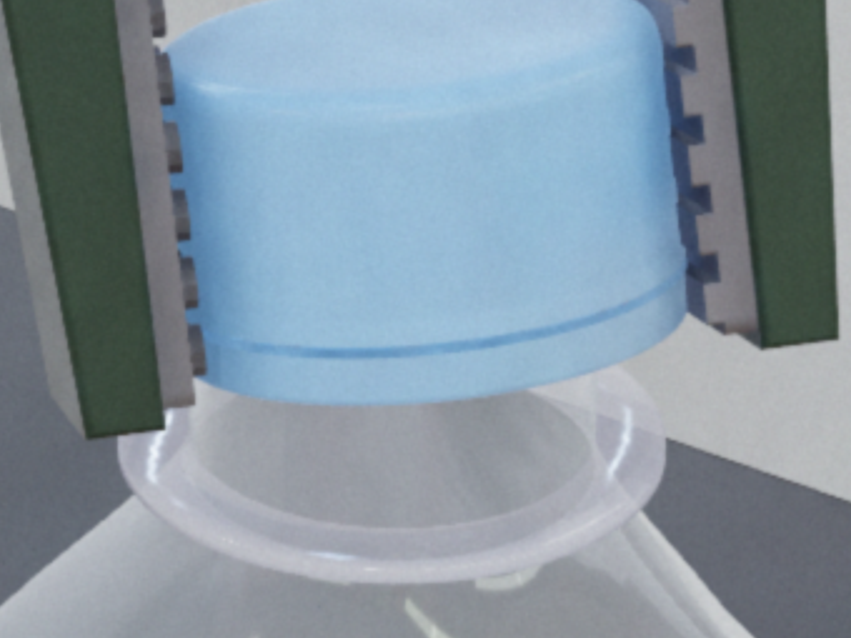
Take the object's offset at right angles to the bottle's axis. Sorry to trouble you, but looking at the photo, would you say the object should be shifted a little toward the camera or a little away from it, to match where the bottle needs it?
away
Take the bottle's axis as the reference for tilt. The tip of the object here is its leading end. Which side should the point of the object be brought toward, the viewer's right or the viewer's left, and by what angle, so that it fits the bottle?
The viewer's left, 6.4°
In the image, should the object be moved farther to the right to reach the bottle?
No
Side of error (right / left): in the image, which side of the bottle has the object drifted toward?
Right
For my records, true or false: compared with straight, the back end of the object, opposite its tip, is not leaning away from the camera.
False
